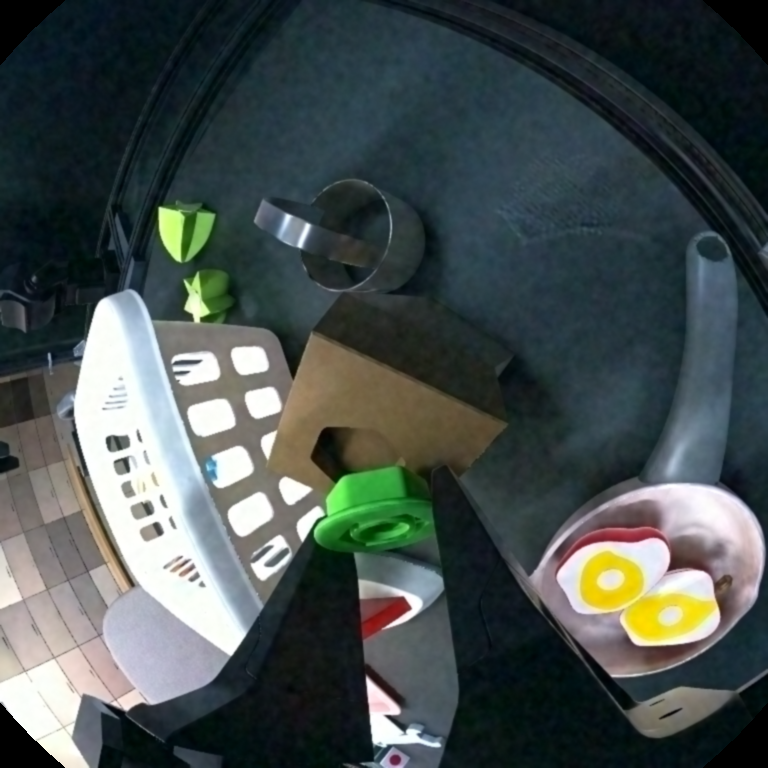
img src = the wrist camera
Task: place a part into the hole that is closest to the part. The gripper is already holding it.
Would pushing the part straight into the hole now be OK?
Not yet. Tilt the part's rear end 20° left and 11° to the near side, pivoting on its leading end. Move the part 0.7 cm left and 0.2 cm to the far side. Then guide it straight in.
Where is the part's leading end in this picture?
(376, 490)
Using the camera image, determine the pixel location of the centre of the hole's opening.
(356, 461)
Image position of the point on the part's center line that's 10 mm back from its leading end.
(382, 524)
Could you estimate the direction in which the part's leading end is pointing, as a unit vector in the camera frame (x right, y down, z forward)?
[-0.17, -0.72, 0.67]
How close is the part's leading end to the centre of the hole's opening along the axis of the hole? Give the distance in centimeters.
1.0 cm
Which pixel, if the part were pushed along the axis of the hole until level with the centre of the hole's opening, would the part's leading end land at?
(381, 462)
